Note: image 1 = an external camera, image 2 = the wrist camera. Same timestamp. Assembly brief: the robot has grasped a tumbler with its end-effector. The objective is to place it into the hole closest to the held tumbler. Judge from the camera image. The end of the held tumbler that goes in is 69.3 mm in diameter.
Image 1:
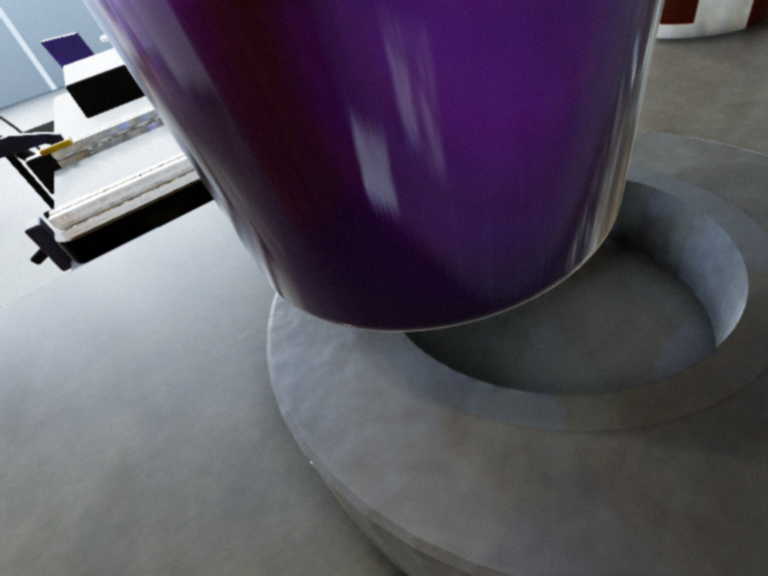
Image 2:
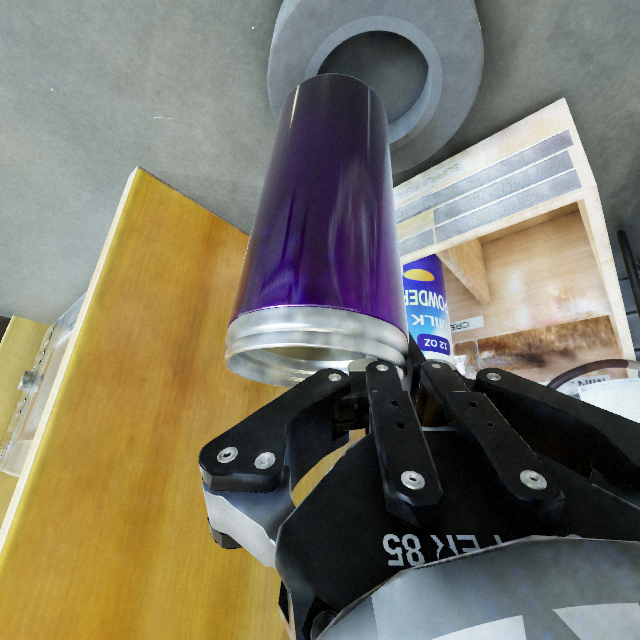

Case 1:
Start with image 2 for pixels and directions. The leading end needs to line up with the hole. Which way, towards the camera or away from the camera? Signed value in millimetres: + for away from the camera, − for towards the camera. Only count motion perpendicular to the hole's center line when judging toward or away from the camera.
-4

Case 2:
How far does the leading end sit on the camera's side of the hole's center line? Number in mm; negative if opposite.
-4

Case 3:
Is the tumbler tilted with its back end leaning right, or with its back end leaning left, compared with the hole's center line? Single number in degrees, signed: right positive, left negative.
-1

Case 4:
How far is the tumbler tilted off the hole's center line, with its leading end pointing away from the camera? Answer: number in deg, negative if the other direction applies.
-1

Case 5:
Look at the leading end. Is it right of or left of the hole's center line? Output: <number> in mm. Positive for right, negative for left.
-24

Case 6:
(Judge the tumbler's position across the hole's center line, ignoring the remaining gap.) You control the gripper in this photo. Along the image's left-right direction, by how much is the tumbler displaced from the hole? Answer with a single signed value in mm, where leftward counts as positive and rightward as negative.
+24 mm

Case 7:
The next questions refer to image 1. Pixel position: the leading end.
(426, 209)

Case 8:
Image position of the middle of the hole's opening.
(541, 254)

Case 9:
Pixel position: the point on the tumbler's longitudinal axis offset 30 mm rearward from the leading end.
(392, 46)

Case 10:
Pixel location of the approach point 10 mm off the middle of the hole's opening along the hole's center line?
(542, 218)

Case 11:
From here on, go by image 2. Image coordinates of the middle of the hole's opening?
(370, 98)

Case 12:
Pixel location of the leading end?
(332, 126)

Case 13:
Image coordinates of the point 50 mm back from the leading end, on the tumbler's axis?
(328, 187)

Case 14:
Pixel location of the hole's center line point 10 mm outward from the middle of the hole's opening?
(370, 109)

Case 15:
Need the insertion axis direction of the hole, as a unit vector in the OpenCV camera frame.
[0.05, -0.92, 0.40]

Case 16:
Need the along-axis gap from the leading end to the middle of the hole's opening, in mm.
20 mm

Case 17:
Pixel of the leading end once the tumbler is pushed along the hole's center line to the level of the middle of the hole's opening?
(333, 106)

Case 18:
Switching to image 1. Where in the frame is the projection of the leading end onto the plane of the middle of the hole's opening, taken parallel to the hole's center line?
(439, 281)
